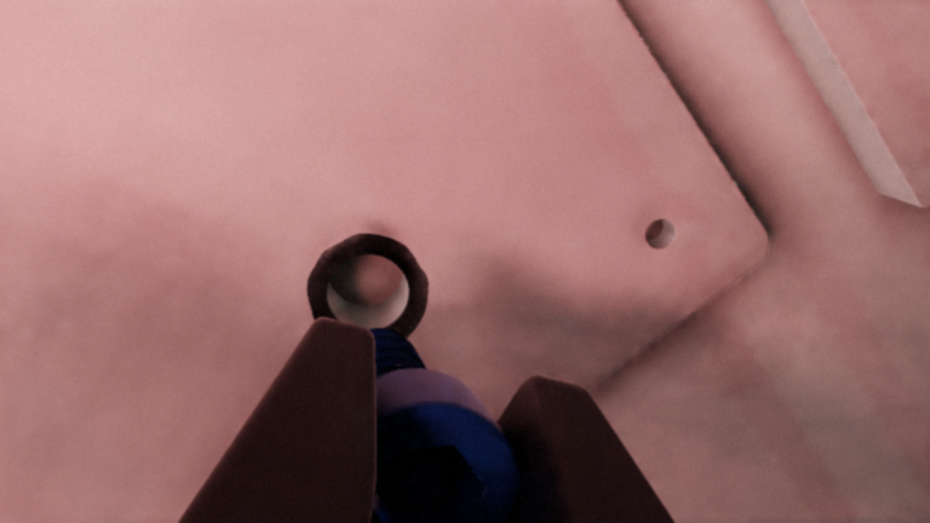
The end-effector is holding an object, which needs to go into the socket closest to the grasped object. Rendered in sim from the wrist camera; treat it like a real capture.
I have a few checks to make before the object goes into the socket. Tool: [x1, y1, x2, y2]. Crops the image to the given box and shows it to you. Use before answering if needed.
[140, 133, 530, 523]
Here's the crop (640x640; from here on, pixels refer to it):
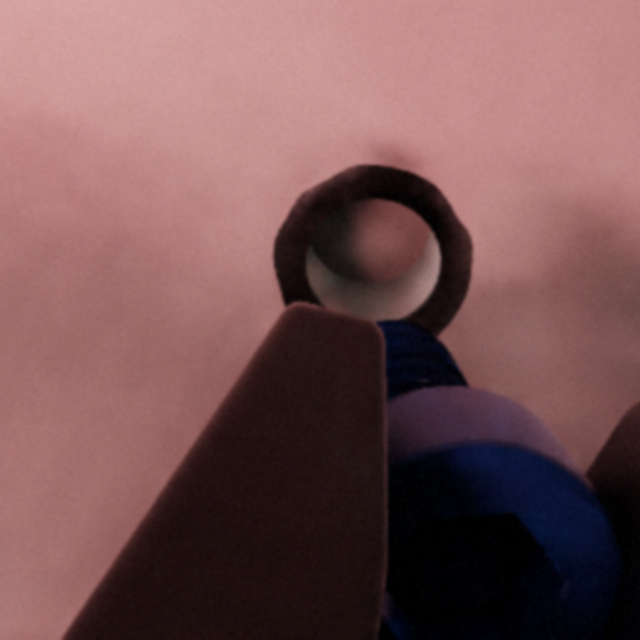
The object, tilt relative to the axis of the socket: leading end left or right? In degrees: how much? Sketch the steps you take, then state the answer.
Leading end at (385, 385)
20 mm back along its center line: (441, 520)
If it were straight, that would be at (404, 549)
The difference has a component of 40.0 px right
At about 22.81 px/mm, that's 40.0 / 22.81 = 1.8 mm
Its rear end leans asin(1.8 / 20) = 5° that way, so its leading end points left
So: left, 5°
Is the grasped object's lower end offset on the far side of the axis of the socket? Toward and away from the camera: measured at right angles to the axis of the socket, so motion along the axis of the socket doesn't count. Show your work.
Leading end at (385, 385), socket at (373, 264)
Gap along the axis ≈ 15.5 mm
Pushed straight in, it lands at (376, 301)
Its miss has a component of 36.6 px away from the camera
Scale that way ≈ 14.55 px/mm
Offset = 36.6 / 14.55 = 2.5 mm
So: yes
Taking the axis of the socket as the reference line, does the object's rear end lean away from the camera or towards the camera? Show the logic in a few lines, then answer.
Leading end at (385, 385)
20 mm back along its center line: (441, 520)
If it were straight, that would be at (404, 549)
The difference has a component of 23.1 px towards the camera
At about 20.69 px/mm, that's 23.1 / 20.69 = 1.1 mm
Its rear end leans asin(1.1 / 20) = 3° that way, so its leading end points away from the camera
So: towards
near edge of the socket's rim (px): (366, 199)
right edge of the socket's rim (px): (441, 256)
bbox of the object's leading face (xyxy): [314, 316, 456, 453]
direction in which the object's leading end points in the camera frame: [-0.21, -0.19, 0.96]
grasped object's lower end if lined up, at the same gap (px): (382, 343)
